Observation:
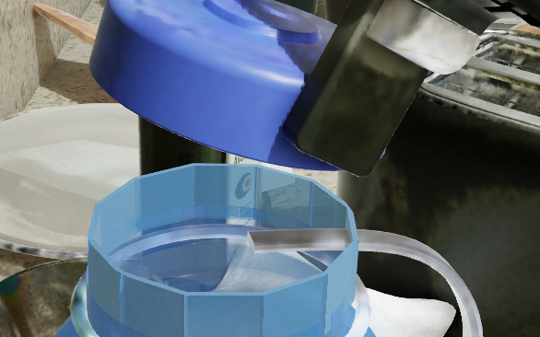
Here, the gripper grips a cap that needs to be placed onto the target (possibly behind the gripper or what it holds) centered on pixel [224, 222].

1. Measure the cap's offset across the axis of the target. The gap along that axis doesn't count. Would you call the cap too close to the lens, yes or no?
Yes
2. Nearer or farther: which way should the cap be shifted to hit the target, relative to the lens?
Farther
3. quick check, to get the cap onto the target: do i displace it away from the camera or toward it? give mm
away from the camera, 2.7 mm
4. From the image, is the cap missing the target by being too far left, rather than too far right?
No
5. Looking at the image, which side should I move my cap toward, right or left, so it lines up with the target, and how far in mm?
Left, 3.2 mm
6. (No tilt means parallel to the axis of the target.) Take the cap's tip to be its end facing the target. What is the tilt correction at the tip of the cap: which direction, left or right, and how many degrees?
Right, 13°
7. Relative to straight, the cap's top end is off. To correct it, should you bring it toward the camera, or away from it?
toward
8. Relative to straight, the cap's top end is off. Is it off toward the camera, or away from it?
away
